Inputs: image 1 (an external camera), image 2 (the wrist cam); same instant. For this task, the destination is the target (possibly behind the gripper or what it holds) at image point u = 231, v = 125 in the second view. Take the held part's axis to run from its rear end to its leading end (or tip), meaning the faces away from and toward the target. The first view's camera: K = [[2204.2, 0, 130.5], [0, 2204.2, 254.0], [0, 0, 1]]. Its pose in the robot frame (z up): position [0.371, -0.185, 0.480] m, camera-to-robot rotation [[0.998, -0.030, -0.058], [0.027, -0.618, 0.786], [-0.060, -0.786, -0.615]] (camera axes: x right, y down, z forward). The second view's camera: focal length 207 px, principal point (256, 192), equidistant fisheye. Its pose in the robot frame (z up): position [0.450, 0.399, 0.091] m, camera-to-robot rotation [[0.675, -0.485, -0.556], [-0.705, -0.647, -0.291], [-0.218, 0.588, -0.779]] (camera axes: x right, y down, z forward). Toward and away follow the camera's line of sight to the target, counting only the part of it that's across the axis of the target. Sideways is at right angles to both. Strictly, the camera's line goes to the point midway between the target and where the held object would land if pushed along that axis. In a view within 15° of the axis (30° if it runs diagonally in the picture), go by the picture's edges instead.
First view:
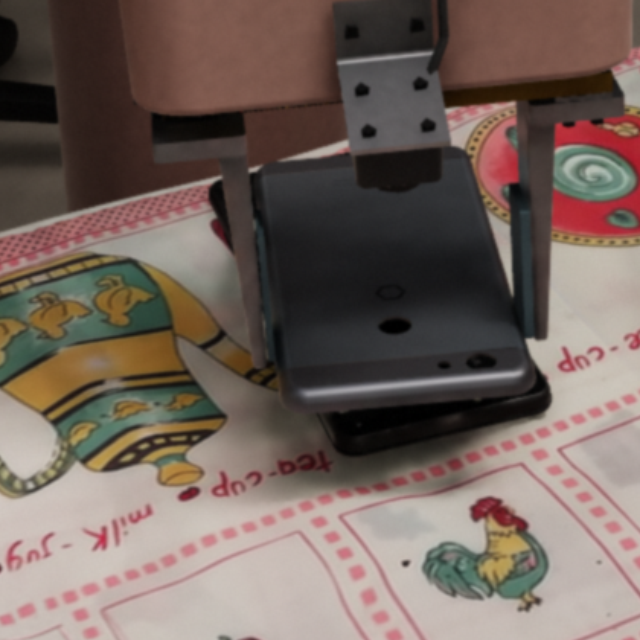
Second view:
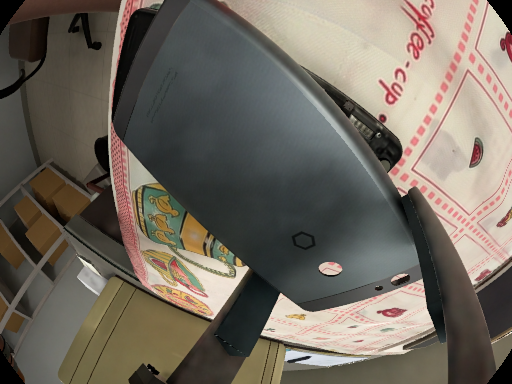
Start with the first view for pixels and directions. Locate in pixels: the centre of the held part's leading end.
(382, 274)

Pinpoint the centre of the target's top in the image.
(368, 279)

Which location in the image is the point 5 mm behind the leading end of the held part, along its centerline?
(382, 261)

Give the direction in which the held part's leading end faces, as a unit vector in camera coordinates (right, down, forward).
[0.10, 0.86, 0.50]

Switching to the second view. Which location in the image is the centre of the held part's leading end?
(267, 189)

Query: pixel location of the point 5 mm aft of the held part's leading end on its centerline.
(263, 196)

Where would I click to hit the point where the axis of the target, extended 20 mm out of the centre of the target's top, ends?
(213, 142)

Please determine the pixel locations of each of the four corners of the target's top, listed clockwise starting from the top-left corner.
(131, 6), (409, 152), (317, 240), (109, 125)

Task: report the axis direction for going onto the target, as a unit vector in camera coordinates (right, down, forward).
[0.22, -0.59, 0.78]

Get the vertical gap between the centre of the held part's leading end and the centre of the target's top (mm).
22.6 mm

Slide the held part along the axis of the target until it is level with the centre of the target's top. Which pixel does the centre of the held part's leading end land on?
(276, 161)

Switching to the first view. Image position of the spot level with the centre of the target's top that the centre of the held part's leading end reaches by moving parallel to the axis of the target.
(382, 328)

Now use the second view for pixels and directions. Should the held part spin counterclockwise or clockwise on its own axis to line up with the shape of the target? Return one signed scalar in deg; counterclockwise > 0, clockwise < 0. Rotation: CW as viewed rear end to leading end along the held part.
14

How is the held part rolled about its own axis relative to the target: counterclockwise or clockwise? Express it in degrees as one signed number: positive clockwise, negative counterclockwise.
14

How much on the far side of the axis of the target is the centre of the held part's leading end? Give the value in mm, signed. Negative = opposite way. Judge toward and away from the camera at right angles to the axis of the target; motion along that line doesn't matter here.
4.5

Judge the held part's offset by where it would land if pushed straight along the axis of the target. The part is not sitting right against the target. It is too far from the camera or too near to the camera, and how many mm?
Too far from the camera, by 4.5 mm.

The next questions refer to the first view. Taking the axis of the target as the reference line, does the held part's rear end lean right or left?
Left

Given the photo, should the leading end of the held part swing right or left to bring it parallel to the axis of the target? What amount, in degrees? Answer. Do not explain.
Left, 3 degrees

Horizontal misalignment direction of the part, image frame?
right

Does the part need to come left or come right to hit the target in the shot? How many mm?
Left, 4.6 mm

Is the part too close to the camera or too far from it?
Too close

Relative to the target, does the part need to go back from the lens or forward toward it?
Back from the lens, 25.7 mm.
